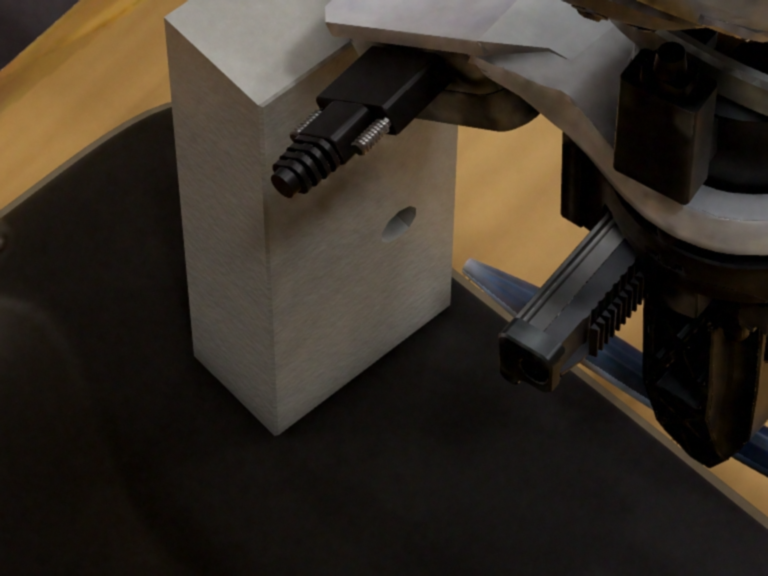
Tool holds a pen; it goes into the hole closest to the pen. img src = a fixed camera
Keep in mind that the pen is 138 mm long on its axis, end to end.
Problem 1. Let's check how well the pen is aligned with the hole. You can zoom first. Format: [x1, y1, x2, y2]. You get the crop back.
[350, 150, 580, 380]
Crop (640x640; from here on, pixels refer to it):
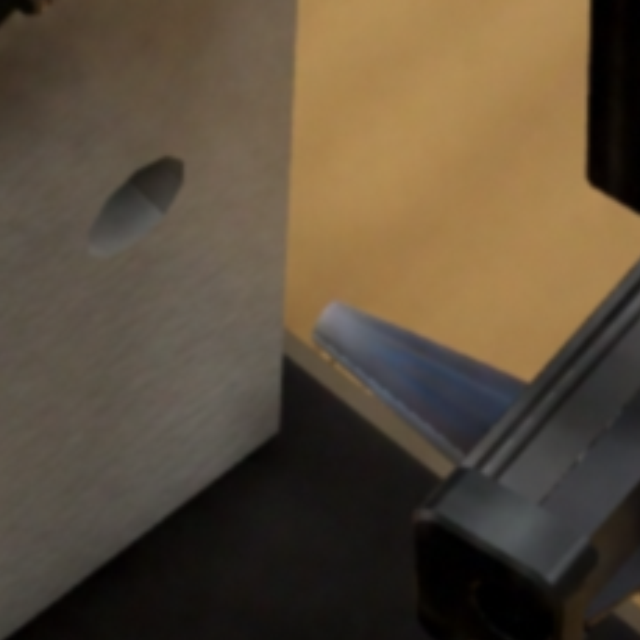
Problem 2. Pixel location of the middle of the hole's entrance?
(136,207)
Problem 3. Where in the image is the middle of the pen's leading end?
(325,321)
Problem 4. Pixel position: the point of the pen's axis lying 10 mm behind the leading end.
(424,381)
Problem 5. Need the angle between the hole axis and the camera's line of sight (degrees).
66°
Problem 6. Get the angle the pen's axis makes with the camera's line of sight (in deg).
71°
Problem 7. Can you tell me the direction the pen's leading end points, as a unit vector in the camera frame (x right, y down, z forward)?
[-0.80, -0.49, 0.35]
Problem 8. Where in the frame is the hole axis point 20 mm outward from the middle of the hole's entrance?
(298,358)
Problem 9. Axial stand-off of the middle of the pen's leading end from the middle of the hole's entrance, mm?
21.5 mm
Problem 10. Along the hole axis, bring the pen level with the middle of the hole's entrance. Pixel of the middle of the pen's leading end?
(149,157)
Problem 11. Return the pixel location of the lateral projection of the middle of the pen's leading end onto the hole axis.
(310,369)
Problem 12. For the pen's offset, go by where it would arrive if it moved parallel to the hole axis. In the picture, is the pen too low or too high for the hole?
It's too high in the picture.
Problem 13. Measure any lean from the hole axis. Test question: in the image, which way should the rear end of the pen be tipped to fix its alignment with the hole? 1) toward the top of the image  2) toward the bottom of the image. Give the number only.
2
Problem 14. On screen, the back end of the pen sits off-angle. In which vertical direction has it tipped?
Up
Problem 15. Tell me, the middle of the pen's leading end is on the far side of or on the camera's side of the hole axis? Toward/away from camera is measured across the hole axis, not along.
Camera's side
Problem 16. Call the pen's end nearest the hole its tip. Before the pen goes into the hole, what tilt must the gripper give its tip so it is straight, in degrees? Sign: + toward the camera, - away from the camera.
-3°
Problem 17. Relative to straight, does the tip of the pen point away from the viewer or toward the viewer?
toward
